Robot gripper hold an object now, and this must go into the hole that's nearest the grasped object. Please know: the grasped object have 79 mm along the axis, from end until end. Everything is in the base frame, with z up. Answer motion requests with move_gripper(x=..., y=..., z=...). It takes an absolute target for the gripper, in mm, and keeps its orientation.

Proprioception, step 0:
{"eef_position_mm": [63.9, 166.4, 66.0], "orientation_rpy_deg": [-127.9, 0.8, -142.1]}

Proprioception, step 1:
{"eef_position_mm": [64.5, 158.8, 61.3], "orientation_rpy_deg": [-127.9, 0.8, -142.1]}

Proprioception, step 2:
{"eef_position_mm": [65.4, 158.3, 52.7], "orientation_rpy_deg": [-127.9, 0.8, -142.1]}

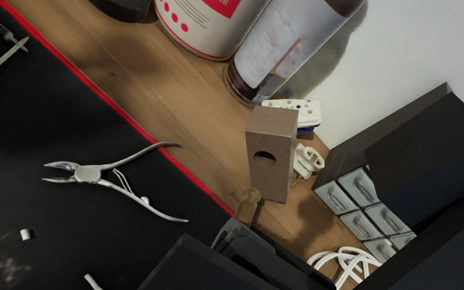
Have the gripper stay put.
move_gripper(x=65.4, y=158.3, z=52.7)
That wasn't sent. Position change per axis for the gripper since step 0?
[1.5, -8.1, -13.3]
